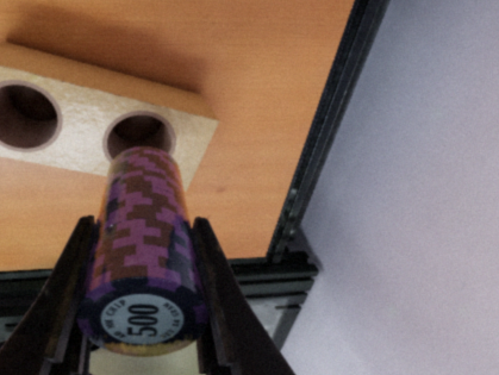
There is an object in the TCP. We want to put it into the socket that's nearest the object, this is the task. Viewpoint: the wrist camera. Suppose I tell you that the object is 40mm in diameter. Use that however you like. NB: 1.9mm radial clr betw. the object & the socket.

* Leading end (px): [144, 177]
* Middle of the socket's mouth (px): [139, 144]
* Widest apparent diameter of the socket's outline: 65 px
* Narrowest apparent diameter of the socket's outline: 55 px
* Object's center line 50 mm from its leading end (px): [143, 263]
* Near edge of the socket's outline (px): [135, 115]
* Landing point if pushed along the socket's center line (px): [139, 141]
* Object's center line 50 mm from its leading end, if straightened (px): [155, 265]
